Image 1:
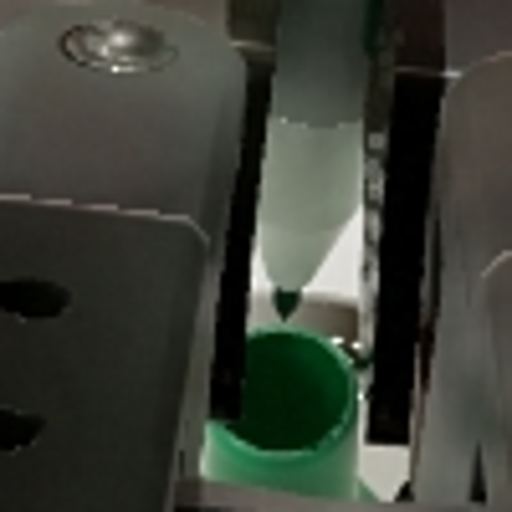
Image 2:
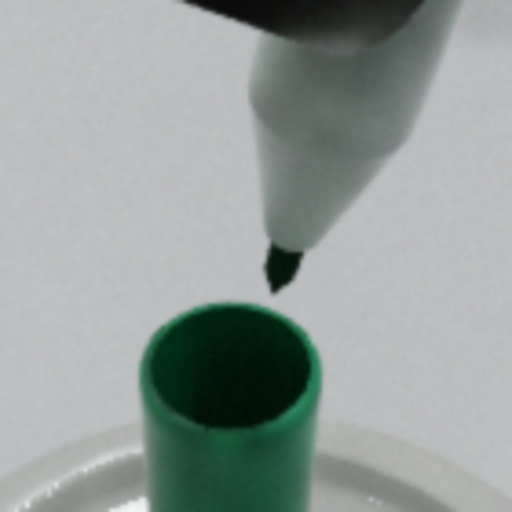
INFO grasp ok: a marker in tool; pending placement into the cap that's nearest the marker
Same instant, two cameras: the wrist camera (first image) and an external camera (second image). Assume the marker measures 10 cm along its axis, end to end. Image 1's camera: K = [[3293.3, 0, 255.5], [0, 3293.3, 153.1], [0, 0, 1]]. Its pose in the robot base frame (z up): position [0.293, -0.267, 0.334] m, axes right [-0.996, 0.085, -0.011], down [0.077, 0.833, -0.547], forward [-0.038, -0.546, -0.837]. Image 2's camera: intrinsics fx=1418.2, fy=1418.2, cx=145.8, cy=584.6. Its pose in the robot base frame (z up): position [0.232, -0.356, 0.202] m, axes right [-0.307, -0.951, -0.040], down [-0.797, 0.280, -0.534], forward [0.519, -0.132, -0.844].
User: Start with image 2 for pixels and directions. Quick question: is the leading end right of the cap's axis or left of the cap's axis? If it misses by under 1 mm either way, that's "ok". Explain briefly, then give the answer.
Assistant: Leading end at (272, 296), cap at (230, 366)
Gap along the axis ≈ 5.4 mm
Pushed straight in, it lands at (269, 361)
Its miss has a component of 38.7 px right
Scale that way ≈ 17.21 px/mm
Offset = 38.7 / 17.21 = 2.2 mm
Final answer: Right
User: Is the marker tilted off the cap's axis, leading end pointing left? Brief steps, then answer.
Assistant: Leading end at (272, 296)
10 mm back along its center line: (314, 160)
If it were straight, that would be at (279, 152)
The difference has a component of 34.9 px right
At about 20.48 px/mm, that's 34.9 / 20.48 = 1.7 mm
Its top leans asin(1.7 / 10) = 10° that way, so its leading end points left
Final answer: Yes
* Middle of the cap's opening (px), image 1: (280, 391)
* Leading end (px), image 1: (283, 322)
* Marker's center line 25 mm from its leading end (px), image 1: (315, 65)
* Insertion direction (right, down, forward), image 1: [0.01, 0.55, 0.84]
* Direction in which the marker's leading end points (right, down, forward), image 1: [-0.07, 0.67, 0.74]
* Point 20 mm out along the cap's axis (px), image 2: (234, 79)
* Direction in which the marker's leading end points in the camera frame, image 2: [-0.13, 0.49, 0.86]
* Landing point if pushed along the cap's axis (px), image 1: (283, 362)
